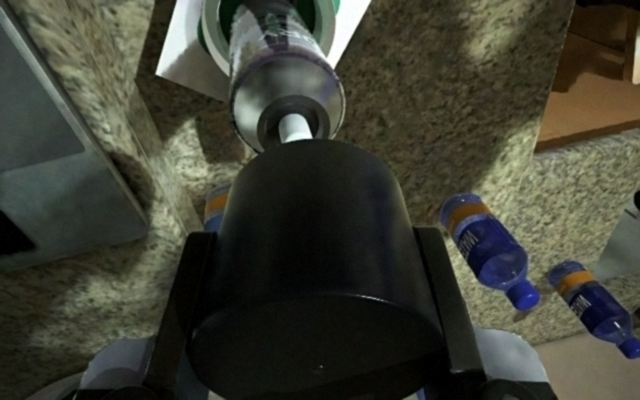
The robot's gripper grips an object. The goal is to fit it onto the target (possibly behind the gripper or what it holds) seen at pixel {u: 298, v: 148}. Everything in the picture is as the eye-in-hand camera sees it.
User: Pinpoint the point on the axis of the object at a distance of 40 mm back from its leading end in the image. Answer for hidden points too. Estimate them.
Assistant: (317, 338)
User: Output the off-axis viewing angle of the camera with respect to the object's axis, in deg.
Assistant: 43°
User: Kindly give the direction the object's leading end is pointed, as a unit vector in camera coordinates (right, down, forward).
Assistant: [-0.02, -0.65, 0.76]
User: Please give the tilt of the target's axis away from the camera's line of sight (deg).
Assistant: 31°
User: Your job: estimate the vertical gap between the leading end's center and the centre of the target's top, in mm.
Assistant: 38 mm
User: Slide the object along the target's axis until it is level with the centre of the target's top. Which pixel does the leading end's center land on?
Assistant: (298, 147)
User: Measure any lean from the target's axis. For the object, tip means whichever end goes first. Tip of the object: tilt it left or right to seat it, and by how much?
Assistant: Left by 10°
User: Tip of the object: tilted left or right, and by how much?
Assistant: Right by 10°
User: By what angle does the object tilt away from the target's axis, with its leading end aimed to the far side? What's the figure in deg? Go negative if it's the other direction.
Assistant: 0
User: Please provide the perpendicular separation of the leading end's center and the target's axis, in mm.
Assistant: 0 mm
